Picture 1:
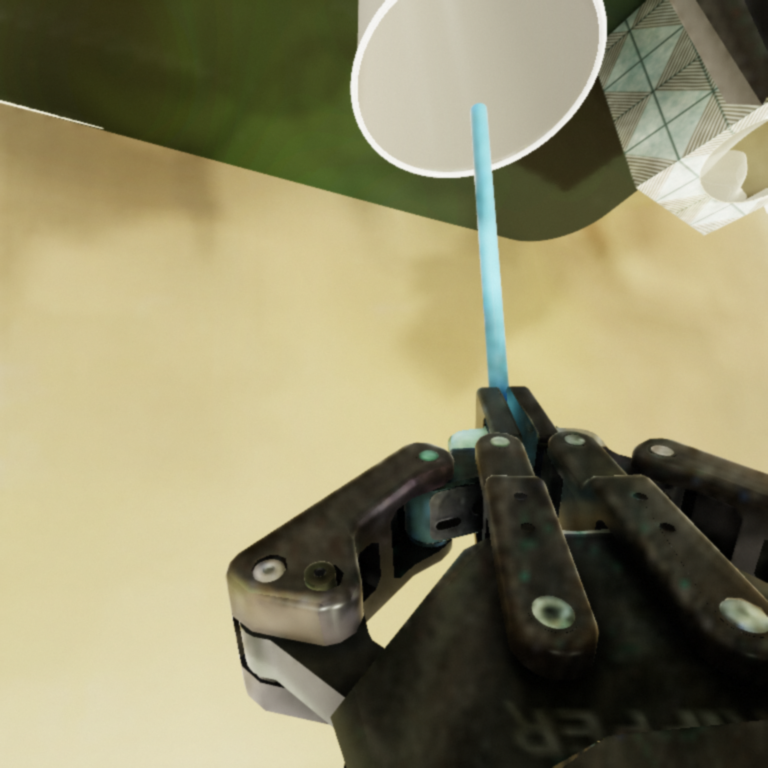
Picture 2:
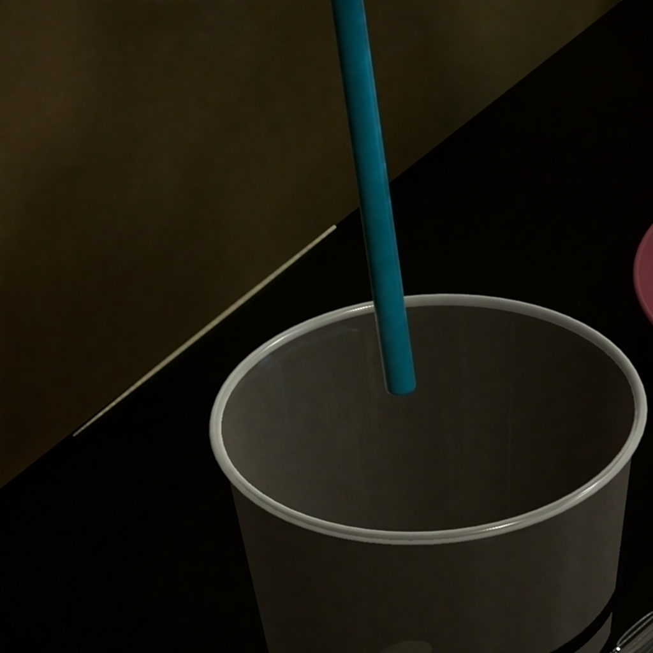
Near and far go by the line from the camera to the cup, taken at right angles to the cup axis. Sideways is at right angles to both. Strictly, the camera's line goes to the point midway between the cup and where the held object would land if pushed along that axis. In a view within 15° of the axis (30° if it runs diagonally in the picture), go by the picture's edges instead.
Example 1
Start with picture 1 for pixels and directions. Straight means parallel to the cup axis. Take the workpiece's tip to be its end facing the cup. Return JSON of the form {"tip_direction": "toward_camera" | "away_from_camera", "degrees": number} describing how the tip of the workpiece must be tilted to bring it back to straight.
{"tip_direction": "away_from_camera", "degrees": 2.1}
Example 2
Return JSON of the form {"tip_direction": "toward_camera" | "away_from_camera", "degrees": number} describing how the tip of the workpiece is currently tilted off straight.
{"tip_direction": "toward_camera", "degrees": 2.1}
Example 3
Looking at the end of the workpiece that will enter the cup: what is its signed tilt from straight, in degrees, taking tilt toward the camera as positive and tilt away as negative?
2.1°
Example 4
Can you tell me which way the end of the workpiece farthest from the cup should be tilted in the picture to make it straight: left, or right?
Right
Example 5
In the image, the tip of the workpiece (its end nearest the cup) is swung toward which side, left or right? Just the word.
right
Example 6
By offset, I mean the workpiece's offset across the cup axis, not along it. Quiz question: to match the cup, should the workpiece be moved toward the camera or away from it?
Toward it
